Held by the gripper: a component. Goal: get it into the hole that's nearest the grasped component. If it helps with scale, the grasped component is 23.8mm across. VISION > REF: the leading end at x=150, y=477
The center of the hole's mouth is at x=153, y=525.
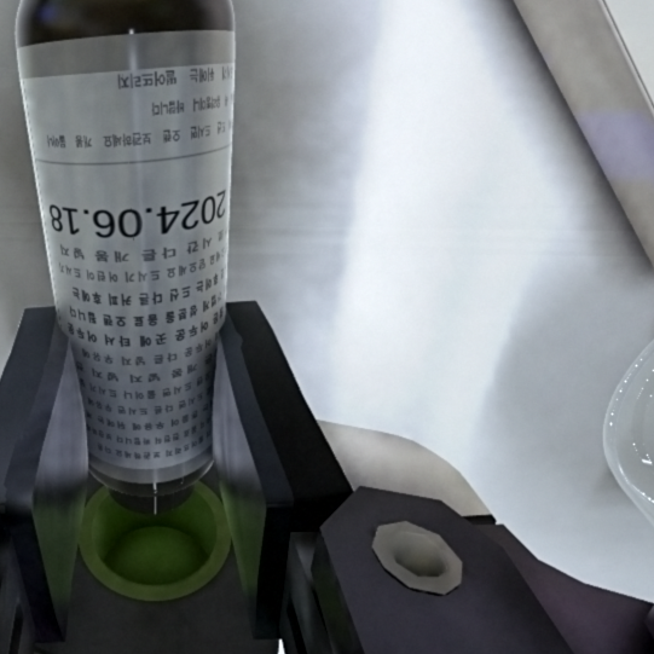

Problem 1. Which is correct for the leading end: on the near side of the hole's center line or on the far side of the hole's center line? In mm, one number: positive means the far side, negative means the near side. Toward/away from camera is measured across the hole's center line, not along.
-3.3
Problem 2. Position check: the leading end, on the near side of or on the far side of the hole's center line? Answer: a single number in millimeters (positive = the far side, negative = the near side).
-3.3
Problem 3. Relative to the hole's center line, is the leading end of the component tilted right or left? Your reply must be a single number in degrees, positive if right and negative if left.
0
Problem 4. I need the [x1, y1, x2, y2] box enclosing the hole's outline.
[91, 478, 217, 585]
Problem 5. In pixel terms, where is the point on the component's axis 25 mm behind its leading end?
x=143, y=358
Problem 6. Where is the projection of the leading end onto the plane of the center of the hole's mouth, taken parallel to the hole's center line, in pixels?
x=154, y=539
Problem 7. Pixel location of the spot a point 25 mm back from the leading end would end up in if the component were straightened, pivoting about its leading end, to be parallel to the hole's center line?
x=143, y=358
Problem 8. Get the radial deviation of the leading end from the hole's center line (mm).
3.3
